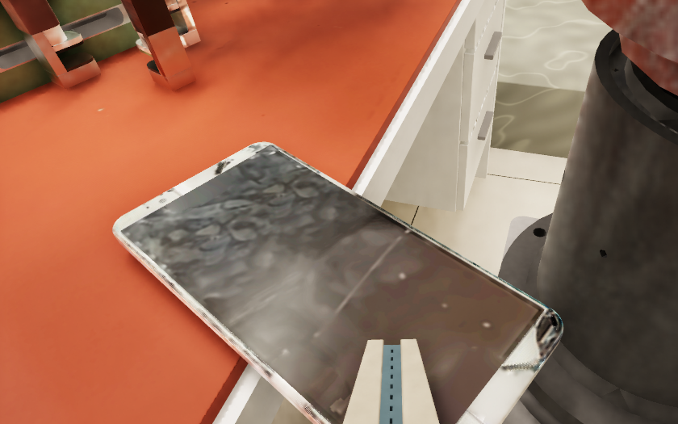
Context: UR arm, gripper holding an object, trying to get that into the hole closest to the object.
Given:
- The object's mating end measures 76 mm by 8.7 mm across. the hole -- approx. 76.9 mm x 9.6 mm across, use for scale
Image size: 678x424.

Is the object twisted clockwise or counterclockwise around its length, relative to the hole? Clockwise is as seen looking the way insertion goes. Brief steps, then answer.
Across its leading end, its midline runs from (117, 226) to (259, 147)
Matched to the hole, that would run from (118, 227) to (258, 145)
So it's rolled about 2° clockwise
Final answer: clockwise

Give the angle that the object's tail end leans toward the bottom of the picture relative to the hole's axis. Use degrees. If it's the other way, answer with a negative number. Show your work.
Leading end at (194, 183)
50 mm back along its center line: (269, 238)
If it were straight, that would be at (273, 230)
The difference has a component of 8.5 px toward the bottom of the picture
At about 2.62 px/mm, that's 8.5 / 2.62 = 3.2 mm
Its tail end leans asin(3.2 / 50) = 4° that way, so its leading end points toward the top of the picture
Final answer: 4

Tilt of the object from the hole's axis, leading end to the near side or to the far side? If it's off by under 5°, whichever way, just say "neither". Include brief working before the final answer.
Leading end at (194, 183)
50 mm back along its center line: (269, 238)
If it were straight, that would be at (273, 230)
The difference has a component of 0.4 px to the near side
At about 1.8 px/mm, that's 0.4 / 1.8 = 0.2 mm
Its tail end leans asin(0.2 / 50) = 0° that way
Final answer: neither

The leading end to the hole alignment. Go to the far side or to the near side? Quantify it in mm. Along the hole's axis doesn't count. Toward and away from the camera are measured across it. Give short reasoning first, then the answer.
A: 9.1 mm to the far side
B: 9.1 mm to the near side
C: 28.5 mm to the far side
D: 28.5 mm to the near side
Leading end at (194, 183), hole at (63, 36)
Gap along the axis ≈ 166.7 mm
Pushed straight in, it lands at (19, 77)
Its miss has a component of 19.4 px to the near side
Scale that way ≈ 2.13 px/mm
Offset = 19.4 / 2.13 = 9.1 mm
Final answer: A
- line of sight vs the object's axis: 40°
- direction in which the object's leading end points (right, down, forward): [-0.77, -0.49, 0.42]
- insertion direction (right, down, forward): [-0.80, -0.43, 0.42]
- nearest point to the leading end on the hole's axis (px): (246, 124)
